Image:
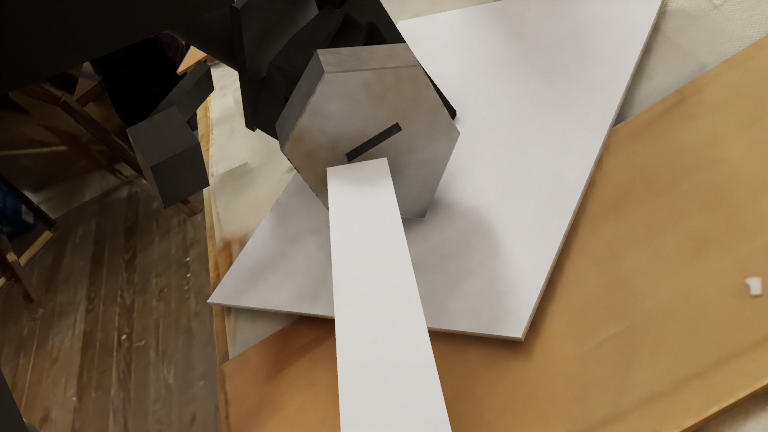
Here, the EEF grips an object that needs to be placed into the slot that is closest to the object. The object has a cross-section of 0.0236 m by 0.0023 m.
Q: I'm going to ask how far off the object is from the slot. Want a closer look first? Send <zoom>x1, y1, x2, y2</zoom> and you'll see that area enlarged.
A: <zoom>210, 60, 490, 340</zoom>
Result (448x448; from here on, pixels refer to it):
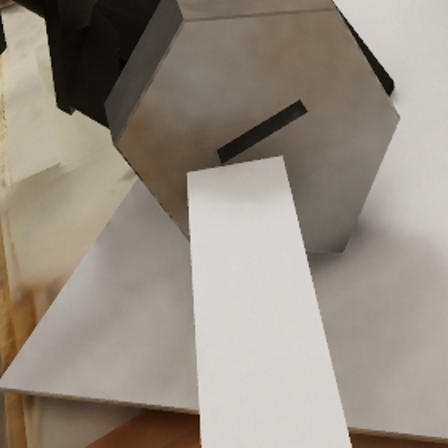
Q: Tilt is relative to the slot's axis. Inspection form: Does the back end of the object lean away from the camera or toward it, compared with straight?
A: The back end leans 10.7° toward the camera.
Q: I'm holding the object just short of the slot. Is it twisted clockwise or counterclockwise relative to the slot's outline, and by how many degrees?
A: Clockwise, 21.8 degrees.
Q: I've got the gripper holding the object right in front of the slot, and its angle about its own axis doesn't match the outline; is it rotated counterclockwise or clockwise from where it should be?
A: It's rotated 21.8° clockwise from where it should be.
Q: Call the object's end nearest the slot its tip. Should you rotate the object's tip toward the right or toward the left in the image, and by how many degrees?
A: Toward the left, 4.3°
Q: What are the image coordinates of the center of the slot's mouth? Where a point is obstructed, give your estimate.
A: (260, 132)
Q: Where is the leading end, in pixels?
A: (235, 168)
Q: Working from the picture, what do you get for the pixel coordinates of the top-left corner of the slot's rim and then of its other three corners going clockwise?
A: (212, 152), (300, 99), (308, 111), (221, 164)
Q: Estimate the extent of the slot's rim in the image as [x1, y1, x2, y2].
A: [212, 99, 308, 164]
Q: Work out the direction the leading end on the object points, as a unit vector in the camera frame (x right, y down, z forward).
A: [-0.09, -0.44, 0.90]
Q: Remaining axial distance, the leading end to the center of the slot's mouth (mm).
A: 13 mm
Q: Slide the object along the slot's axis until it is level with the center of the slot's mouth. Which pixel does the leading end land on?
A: (225, 142)
